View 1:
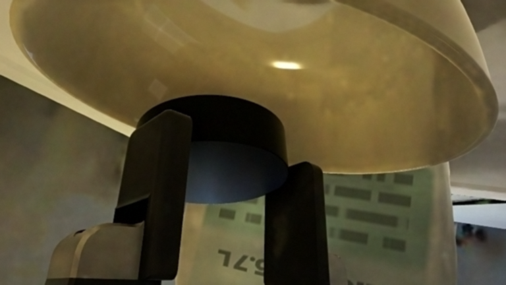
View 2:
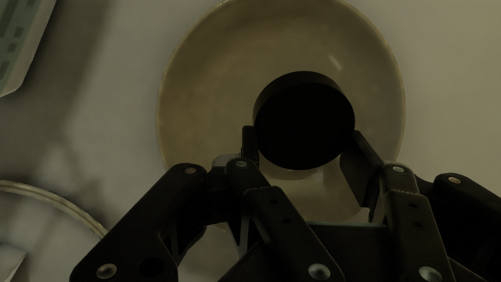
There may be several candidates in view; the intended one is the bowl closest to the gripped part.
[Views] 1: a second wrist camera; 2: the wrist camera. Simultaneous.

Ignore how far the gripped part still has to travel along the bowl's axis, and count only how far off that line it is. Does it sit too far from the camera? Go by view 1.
Yes.
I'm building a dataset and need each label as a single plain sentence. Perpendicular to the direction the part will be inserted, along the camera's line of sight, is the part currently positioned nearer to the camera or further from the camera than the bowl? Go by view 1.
It is positioned further from the camera.
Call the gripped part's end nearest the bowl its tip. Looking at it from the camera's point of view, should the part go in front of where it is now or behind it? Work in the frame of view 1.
front
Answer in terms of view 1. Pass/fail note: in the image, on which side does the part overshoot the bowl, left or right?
Left
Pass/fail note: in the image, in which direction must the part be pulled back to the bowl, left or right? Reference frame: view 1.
Right
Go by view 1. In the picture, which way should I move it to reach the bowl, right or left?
right
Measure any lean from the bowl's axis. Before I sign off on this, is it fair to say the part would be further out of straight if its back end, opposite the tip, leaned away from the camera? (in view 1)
No
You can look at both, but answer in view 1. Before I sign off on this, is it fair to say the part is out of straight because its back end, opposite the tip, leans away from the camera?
No
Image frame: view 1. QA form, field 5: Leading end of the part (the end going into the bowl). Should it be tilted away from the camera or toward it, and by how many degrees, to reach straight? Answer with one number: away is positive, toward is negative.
-16°
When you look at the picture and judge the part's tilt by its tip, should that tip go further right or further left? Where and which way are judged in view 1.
The tip should go further right.
